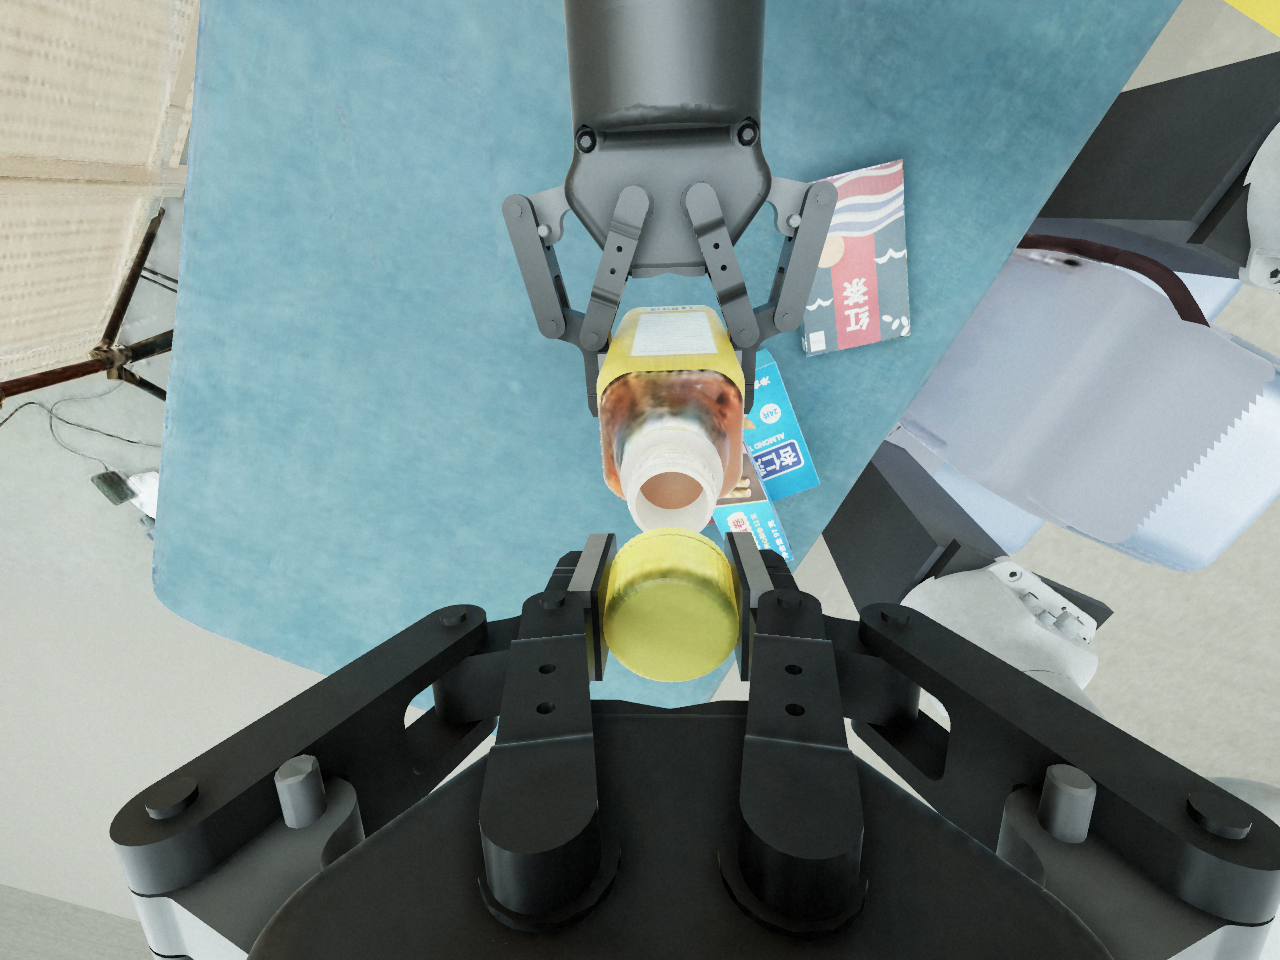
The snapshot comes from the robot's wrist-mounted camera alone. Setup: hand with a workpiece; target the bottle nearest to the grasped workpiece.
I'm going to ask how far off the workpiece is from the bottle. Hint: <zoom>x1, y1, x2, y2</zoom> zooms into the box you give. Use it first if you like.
<zoom>580, 400, 860, 680</zoom>
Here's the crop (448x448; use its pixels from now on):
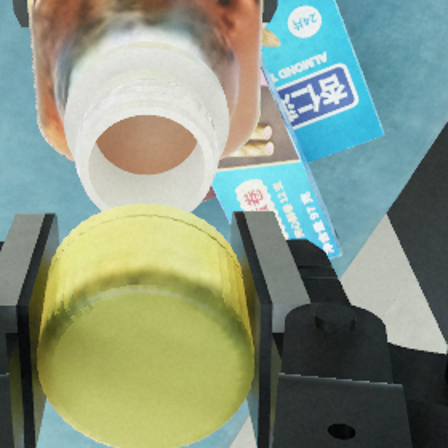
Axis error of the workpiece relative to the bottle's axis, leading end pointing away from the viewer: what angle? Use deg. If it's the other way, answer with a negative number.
0
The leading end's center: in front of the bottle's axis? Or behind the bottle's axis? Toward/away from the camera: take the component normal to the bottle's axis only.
Behind
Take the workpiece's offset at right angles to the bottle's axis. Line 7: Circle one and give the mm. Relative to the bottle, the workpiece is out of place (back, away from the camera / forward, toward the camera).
Back, away from the camera, 6.0 mm
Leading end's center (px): (144, 285)
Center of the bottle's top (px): (146, 168)
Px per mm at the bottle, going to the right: 5.4
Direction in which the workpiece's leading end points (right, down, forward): [0.04, -0.42, 0.90]
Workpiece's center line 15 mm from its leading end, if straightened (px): (144, 344)
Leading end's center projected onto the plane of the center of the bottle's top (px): (145, 196)
